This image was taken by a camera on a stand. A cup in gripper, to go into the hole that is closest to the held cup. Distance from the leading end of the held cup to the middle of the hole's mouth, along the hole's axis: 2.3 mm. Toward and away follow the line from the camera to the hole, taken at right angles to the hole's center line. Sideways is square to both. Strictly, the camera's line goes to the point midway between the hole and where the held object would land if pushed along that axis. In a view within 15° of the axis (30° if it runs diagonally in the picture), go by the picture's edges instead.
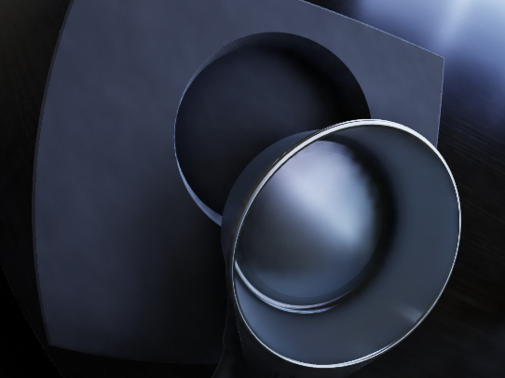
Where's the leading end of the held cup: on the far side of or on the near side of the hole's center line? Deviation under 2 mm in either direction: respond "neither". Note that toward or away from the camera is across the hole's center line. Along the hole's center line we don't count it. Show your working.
Leading end at [318, 227], hole at [283, 137]
Gap along the axis ≈ 2.3 mm
Pushed straight in, it lands at [314, 225]
Its miss has a component of 61.1 px to the far side
Scale that way ≈ 3.35 px/mm
Offset = 61.1 / 3.35 = 18.2 mm
Answer: Far side
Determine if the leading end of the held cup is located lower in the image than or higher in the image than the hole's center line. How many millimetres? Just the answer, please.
Lower, 19.5 mm
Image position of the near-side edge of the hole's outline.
[185, 88]
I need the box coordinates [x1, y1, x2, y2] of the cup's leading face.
[220, 131, 394, 311]
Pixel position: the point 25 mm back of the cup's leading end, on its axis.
[369, 258]
